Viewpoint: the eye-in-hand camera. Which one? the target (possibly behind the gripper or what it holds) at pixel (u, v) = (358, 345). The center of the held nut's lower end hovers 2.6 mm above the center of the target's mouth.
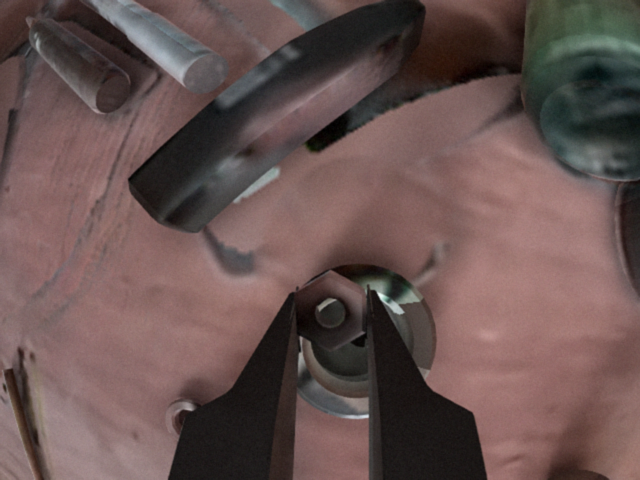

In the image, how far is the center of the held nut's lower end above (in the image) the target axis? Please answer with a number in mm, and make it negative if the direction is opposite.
9
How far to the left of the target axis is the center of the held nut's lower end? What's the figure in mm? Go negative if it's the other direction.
6
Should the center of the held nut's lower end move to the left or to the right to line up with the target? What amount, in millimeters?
right, 6 mm
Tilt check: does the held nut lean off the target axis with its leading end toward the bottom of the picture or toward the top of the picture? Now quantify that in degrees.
up, 7 degrees
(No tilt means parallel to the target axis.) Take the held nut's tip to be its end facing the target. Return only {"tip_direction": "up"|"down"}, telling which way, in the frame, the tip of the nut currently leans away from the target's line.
{"tip_direction": "up"}
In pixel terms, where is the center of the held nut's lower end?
[331, 305]
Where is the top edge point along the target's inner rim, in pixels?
[358, 290]
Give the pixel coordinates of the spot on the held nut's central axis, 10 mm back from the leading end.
[330, 314]
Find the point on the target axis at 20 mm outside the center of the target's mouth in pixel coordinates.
[364, 364]
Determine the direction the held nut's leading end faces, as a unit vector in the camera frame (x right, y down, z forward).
[0.06, 0.03, 1.00]
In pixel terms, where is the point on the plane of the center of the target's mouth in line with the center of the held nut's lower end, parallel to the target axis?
[331, 304]
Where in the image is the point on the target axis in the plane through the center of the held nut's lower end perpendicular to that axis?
[359, 347]
